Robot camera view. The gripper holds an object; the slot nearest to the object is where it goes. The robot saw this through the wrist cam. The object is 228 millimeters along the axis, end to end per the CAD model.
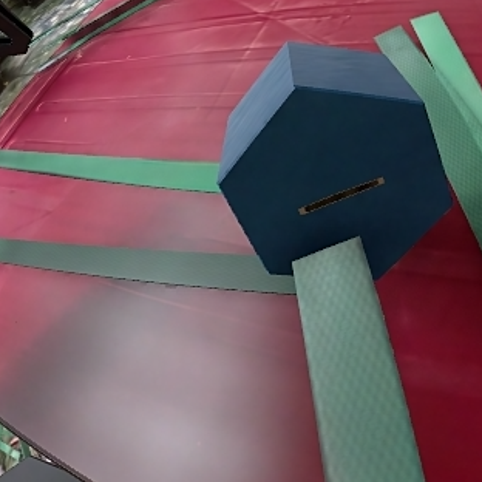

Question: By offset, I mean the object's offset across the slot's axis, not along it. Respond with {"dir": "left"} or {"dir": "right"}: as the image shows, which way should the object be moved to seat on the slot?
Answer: {"dir": "right"}
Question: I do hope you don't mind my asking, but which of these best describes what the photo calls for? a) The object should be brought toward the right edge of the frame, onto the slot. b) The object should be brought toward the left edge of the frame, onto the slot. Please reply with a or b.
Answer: a
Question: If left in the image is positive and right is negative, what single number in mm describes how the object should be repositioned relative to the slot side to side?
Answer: -6 mm
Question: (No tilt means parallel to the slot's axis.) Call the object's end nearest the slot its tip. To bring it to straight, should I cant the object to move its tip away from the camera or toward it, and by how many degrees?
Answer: Tip away from the camera, 12°
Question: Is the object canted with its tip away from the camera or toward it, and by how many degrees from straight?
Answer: Tip toward the camera, 12°
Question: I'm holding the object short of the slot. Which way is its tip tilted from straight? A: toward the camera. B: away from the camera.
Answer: A
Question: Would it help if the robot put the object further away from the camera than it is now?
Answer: No
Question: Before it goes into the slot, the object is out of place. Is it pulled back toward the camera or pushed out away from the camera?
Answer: Pushed out
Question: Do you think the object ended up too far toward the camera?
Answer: No
